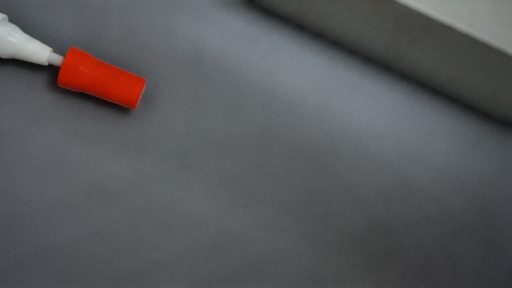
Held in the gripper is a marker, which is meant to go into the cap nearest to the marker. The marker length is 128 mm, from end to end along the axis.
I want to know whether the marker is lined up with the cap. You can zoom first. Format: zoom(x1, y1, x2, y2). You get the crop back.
zoom(0, 20, 110, 130)
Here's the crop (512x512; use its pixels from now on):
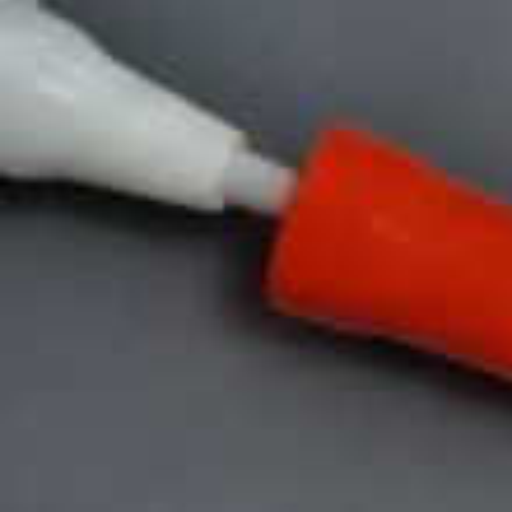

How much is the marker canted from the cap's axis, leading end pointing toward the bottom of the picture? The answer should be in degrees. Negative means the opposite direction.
0

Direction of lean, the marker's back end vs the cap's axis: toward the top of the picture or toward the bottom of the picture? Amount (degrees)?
0 deg

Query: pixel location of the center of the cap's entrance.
(306, 214)

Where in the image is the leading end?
(297, 199)

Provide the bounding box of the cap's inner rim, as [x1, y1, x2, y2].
[271, 133, 340, 295]

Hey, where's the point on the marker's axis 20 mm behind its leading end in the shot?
(36, 98)

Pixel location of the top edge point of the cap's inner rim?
(337, 132)

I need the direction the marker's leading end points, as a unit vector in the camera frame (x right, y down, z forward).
[0.93, 0.36, 0.06]

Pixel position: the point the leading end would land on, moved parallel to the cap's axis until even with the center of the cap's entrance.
(305, 202)
